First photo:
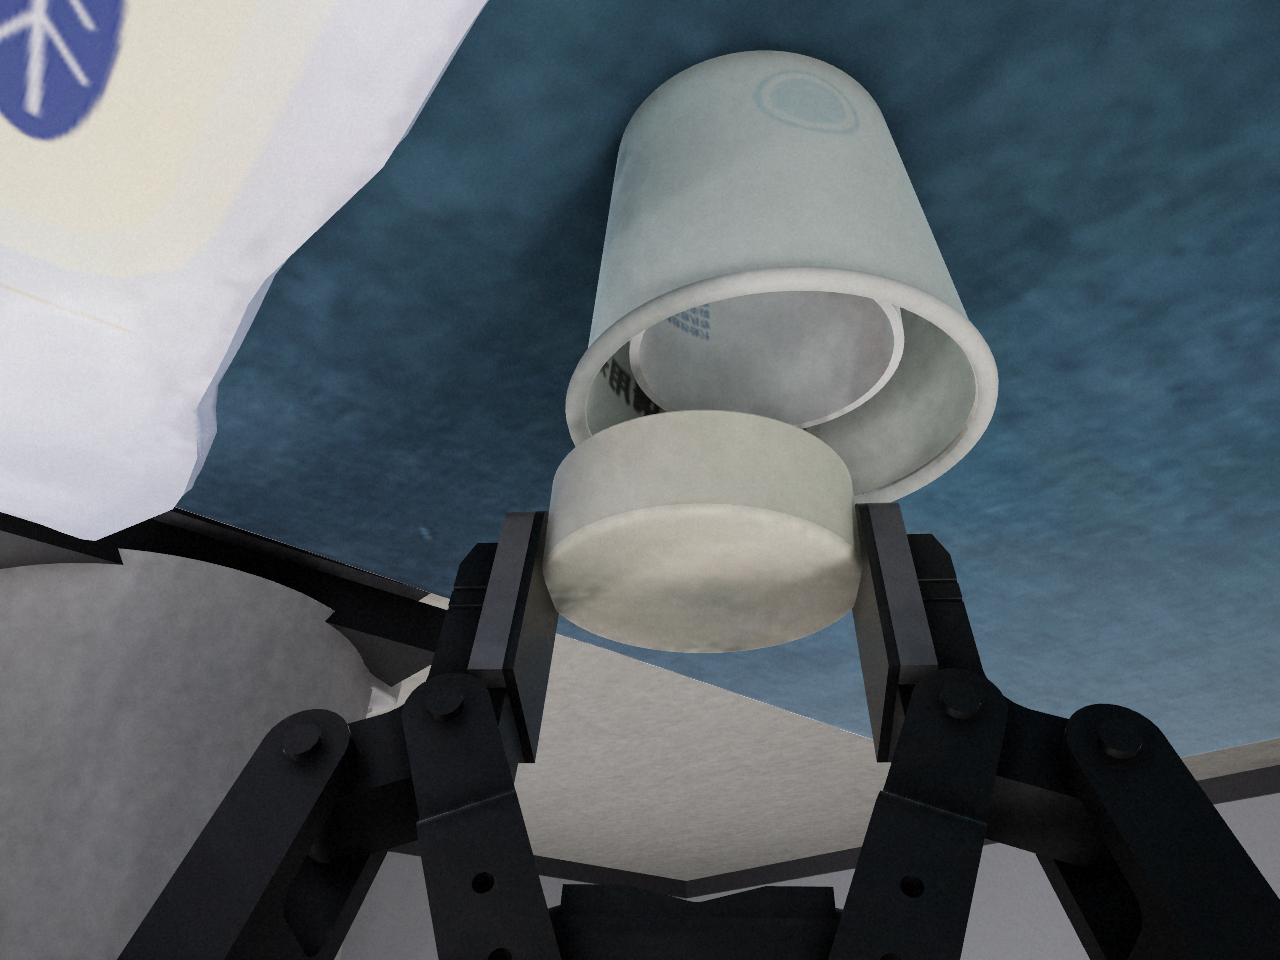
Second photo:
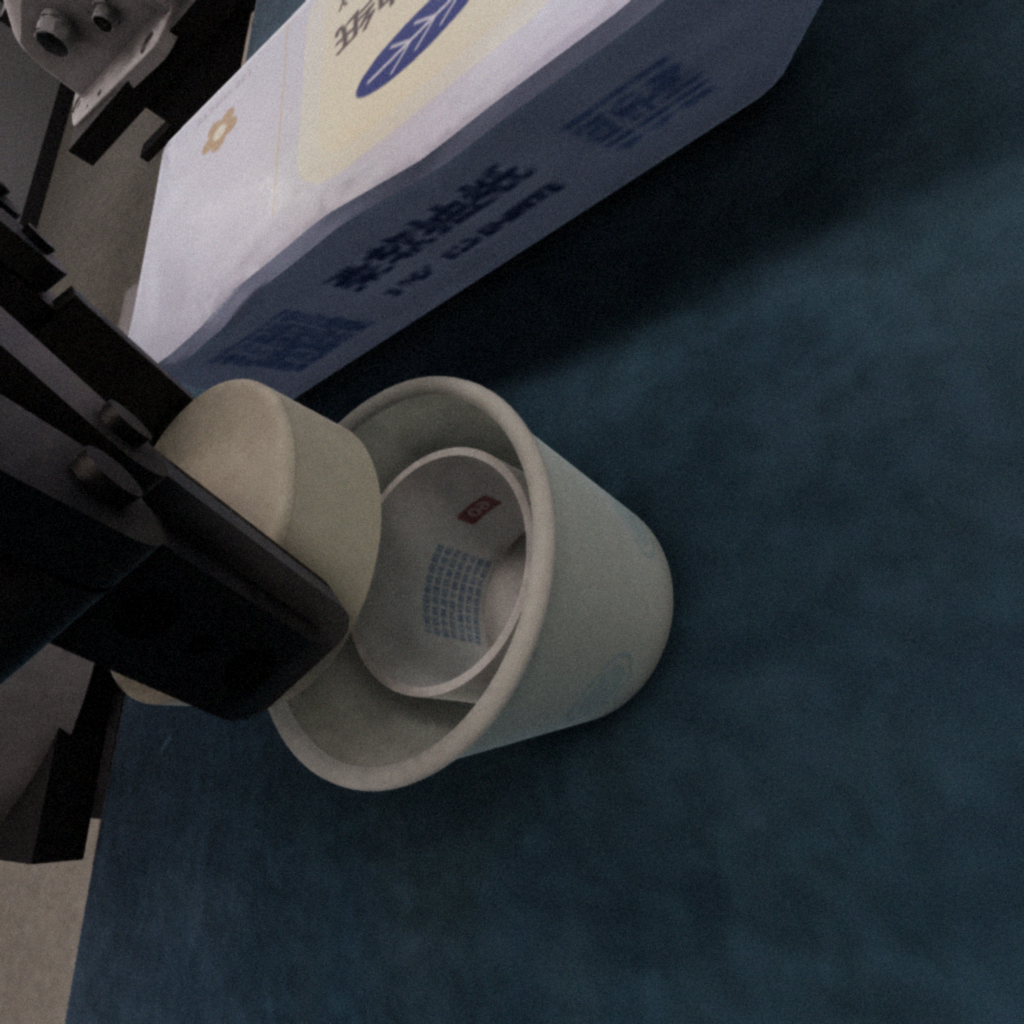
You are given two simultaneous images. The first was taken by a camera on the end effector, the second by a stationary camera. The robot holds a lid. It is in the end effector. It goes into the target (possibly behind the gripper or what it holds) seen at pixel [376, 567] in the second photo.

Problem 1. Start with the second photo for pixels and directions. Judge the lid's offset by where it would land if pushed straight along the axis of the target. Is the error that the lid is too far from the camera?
Yes

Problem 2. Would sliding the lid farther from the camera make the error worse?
Yes

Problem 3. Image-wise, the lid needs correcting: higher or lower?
Higher

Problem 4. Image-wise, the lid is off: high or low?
Low
